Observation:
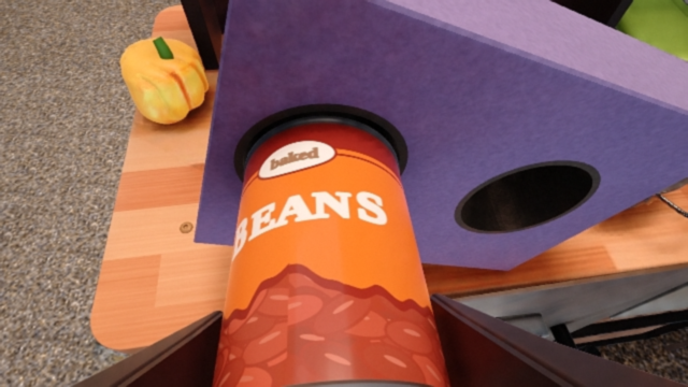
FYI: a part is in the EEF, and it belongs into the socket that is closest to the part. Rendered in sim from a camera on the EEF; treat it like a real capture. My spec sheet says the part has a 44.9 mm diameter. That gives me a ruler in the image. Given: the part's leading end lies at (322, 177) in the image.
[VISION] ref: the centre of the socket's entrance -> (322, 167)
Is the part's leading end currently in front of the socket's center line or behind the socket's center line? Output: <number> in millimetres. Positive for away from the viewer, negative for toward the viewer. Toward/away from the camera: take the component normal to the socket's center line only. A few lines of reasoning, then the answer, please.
Leading end at (322, 177), socket at (322, 167)
Gap along the axis ≈ 4.0 mm
Pushed straight in, it lands at (322, 166)
Its miss has a component of 0.6 px toward the viewer
Scale that way ≈ 2.01 px/mm
Offset = 0.6 / 2.01 = 0.3 mm
=> -0.3
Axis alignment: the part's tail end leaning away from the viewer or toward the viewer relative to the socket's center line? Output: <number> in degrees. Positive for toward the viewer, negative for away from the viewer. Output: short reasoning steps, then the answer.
If it were straight, the part would be seen about 55° from end-on
It's seen about 45° from end-on
Its tail end leans 55 - 45 = 10° toward the viewer, so its leading end points away from the viewer
=> 10
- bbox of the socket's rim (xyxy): [243, 111, 399, 207]
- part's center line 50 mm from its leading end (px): (330, 351)
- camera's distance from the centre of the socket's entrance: 11.3 cm
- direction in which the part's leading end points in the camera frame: [-0.07, -0.74, 0.67]
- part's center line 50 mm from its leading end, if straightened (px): (332, 361)
